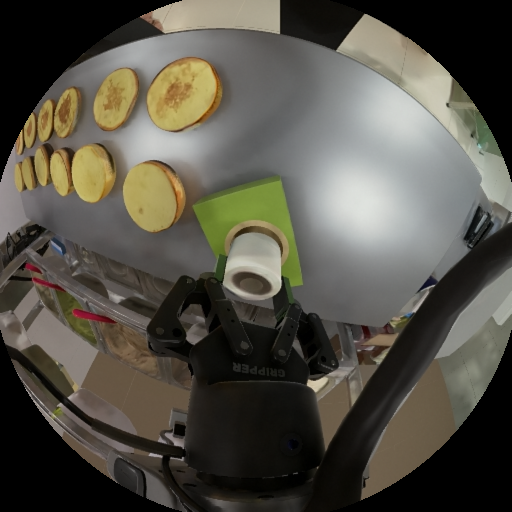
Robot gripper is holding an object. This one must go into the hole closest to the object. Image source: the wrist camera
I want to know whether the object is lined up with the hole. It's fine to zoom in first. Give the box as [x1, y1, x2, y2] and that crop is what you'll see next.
[210, 210, 320, 320]
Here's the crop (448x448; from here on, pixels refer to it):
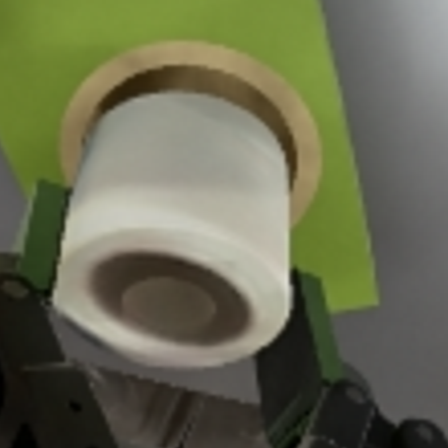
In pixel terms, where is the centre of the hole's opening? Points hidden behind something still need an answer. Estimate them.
(188, 162)
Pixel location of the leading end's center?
(183, 171)
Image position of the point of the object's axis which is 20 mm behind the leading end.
(177, 224)
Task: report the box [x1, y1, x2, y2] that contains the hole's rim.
[82, 65, 296, 246]
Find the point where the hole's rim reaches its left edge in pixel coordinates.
(82, 143)
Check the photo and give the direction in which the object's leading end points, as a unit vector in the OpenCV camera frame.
[0.07, -0.70, 0.71]
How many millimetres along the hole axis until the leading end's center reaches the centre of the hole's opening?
6.2 mm
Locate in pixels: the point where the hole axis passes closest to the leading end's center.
(186, 174)
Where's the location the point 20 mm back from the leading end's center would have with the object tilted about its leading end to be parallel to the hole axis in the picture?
(175, 214)
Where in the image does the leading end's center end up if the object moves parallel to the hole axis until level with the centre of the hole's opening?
(185, 159)
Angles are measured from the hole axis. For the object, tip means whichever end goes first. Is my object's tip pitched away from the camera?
No.
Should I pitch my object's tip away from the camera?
Yes.
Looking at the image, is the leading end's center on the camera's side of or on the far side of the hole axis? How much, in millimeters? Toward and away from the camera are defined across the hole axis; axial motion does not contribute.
0.9 mm to the camera's side
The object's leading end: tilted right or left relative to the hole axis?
Left
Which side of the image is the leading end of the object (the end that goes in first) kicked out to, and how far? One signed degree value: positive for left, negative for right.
3°
